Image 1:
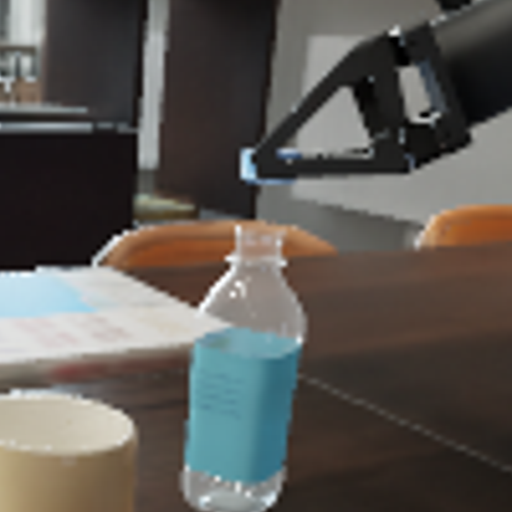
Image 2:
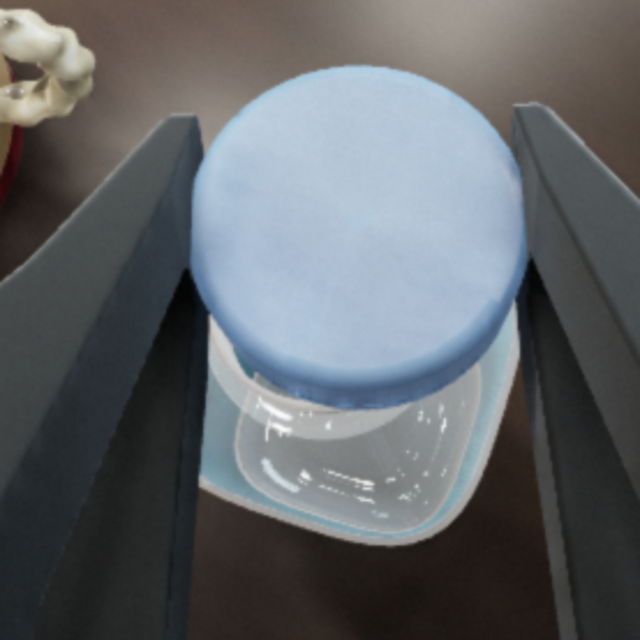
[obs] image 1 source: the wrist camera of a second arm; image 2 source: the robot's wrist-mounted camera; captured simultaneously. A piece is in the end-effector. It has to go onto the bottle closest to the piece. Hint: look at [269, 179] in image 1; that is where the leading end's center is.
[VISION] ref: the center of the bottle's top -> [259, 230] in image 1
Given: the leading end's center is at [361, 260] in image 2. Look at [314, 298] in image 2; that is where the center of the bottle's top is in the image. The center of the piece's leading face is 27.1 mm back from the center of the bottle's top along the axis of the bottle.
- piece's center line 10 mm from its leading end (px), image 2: [359, 235]
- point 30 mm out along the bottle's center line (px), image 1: [265, 175]
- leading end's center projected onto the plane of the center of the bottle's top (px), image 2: [369, 310]
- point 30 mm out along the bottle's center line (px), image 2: [292, 238]

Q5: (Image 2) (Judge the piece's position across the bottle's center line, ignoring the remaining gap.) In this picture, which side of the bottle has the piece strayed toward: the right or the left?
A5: It has strayed toward the right.

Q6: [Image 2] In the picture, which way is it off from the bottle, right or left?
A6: right
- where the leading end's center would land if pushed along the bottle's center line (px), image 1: [263, 229]

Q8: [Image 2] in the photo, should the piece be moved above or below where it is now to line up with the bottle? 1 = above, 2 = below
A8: 1
